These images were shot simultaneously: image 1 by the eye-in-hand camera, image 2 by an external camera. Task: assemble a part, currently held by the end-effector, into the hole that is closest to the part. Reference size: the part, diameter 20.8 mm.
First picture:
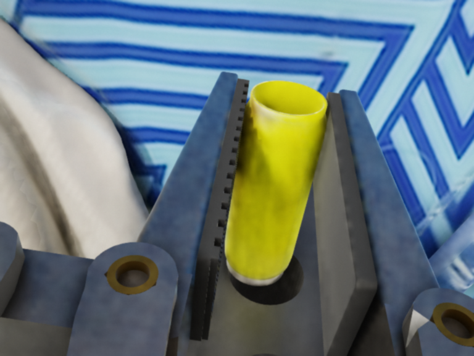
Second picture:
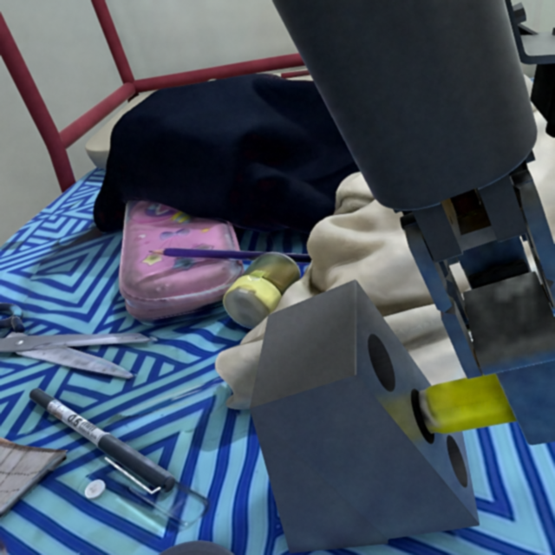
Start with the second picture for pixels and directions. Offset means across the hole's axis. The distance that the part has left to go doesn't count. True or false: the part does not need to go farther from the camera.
True

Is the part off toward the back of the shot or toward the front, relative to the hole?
Toward the back

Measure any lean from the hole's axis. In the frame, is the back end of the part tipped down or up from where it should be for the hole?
down

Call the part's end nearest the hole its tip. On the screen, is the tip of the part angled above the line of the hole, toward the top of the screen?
Yes

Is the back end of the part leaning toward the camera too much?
No

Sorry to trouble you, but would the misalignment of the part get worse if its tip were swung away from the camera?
No

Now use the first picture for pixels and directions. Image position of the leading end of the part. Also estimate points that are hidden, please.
(255, 262)

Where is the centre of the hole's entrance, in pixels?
(266, 271)

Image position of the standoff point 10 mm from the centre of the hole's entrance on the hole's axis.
(270, 250)

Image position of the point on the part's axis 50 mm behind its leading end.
(283, 123)

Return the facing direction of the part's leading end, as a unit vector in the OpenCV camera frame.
[-0.11, 0.80, 0.59]

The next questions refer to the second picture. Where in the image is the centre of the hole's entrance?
(422, 415)

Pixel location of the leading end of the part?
(426, 411)

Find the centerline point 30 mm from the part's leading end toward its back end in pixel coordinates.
(497, 397)

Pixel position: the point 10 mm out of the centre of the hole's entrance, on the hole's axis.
(445, 410)

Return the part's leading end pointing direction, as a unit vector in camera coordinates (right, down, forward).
[-0.86, 0.31, 0.41]

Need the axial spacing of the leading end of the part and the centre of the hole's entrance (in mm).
0.8 mm

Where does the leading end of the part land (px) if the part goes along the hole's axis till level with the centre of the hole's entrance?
(424, 412)

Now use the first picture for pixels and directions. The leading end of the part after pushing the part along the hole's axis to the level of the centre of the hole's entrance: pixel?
(255, 264)

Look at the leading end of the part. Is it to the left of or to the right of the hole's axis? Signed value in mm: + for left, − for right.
+3.8

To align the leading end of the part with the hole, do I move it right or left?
Right

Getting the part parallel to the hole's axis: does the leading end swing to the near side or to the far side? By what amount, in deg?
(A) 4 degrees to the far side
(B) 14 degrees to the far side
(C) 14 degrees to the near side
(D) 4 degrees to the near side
A

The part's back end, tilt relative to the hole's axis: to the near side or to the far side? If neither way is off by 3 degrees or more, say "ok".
Far side
